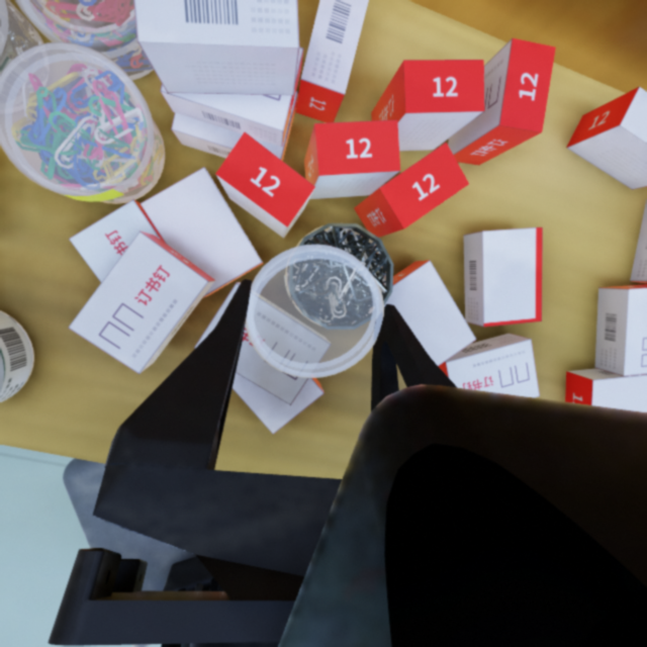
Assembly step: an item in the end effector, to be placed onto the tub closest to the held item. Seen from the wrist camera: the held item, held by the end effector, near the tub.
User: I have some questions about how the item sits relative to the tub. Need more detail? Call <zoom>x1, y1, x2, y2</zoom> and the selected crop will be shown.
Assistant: <zoom>130, 200, 460, 530</zoom>
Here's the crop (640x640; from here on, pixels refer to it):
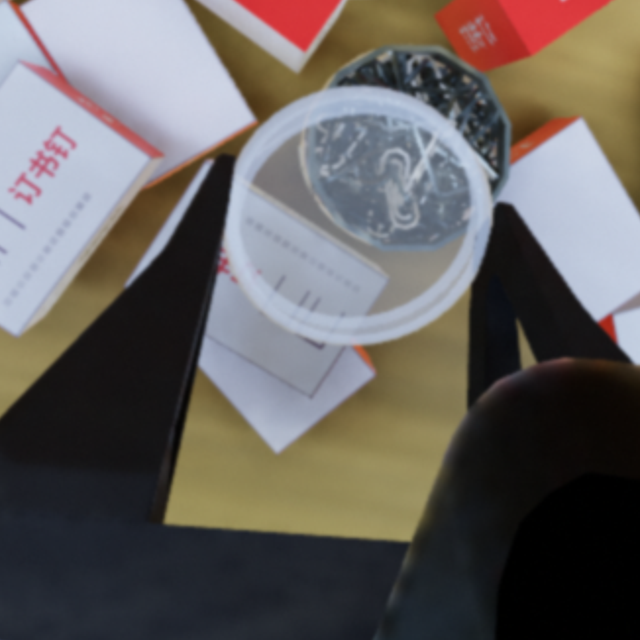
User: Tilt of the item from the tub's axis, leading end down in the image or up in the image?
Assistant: Up
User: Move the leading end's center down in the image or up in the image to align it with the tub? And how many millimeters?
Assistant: Up, 13.7 mm
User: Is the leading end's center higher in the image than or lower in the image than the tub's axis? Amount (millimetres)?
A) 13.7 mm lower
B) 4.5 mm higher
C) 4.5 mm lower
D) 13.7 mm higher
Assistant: A
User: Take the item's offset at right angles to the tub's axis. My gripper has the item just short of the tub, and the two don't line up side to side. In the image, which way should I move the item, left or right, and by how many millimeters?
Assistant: Right, 14.7 mm
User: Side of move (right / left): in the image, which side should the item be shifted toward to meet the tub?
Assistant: Right
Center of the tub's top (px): (411, 149)
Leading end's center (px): (356, 215)
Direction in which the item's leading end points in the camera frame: [-0.13, -0.40, 0.91]
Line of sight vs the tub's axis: 10 deg
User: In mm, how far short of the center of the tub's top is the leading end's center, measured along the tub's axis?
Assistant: Can't tell exactly from nearly end-on: about 10 to 29 mm. A side view would settle it.
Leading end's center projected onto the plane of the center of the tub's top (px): (349, 208)
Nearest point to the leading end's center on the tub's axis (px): (424, 150)
